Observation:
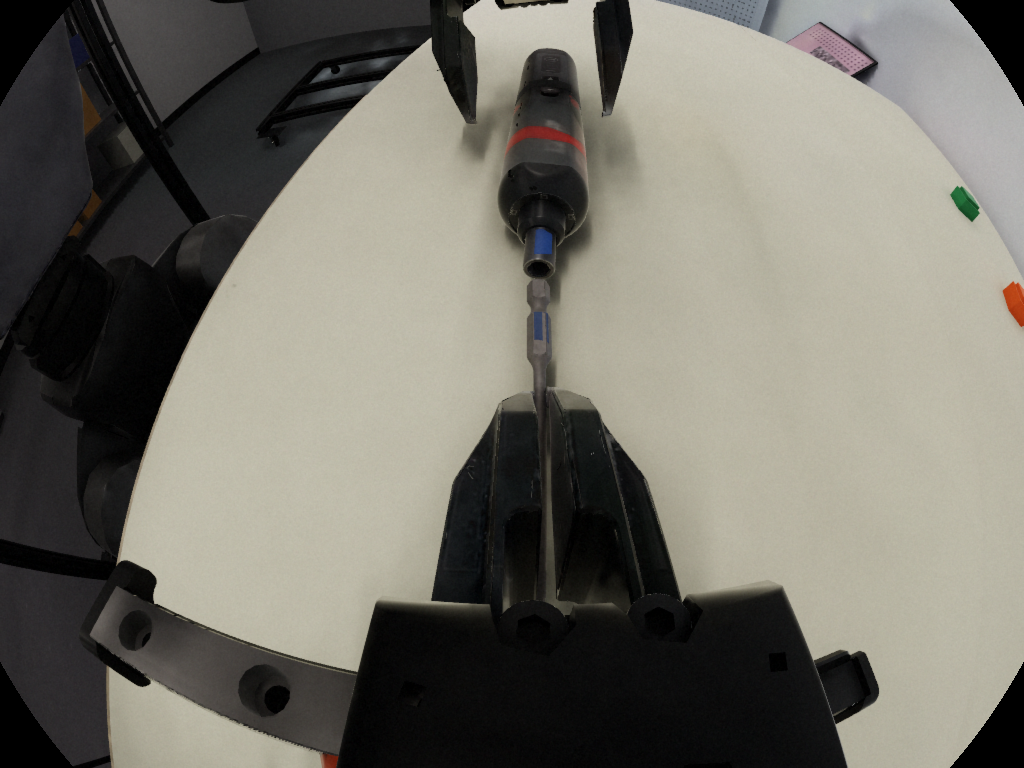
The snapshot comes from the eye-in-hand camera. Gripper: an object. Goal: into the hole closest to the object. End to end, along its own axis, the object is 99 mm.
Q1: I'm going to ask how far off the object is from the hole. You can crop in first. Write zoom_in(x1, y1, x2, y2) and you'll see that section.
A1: zoom_in(470, 230, 620, 380)
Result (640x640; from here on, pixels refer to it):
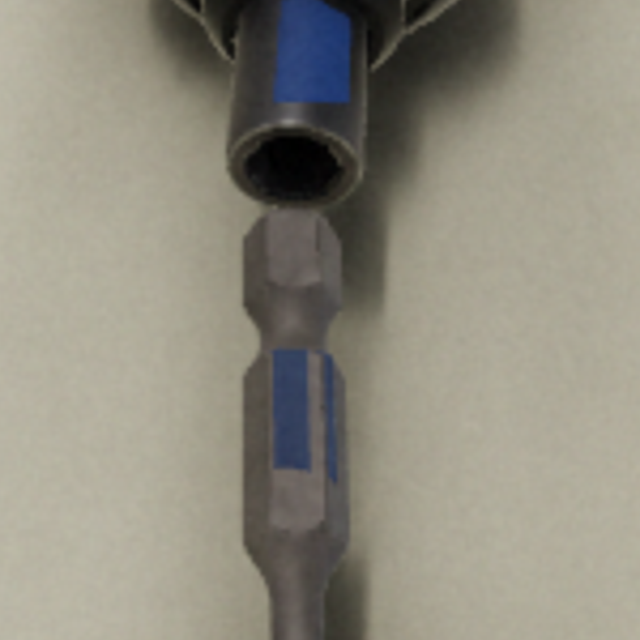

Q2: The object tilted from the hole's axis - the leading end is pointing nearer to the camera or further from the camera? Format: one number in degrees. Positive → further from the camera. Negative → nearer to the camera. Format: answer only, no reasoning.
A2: -3.3

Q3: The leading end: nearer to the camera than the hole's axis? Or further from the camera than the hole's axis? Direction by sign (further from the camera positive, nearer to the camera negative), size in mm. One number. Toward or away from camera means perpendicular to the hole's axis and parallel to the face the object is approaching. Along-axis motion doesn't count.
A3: -0.6

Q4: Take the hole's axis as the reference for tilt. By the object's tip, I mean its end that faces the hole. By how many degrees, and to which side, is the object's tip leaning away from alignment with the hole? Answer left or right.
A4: 4.0 degrees, left

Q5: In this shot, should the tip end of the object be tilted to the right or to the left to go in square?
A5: It should be tilted to the right.

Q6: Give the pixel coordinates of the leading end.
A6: (290, 228)

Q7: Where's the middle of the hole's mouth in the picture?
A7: (294, 169)

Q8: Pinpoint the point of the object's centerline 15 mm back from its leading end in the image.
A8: (294, 407)

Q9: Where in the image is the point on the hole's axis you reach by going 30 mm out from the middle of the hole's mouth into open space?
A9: (271, 517)

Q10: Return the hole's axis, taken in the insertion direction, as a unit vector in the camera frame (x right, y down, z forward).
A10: [0.09, -0.91, 0.42]

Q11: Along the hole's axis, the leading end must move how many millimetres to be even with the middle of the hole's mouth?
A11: 6.3 mm

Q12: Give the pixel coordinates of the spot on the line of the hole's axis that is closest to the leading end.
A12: (290, 233)

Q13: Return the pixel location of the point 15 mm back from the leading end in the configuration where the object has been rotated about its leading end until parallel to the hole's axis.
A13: (279, 400)

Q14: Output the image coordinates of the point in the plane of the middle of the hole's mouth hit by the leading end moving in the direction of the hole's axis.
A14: (294, 164)

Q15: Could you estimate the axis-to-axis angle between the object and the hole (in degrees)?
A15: 5.1
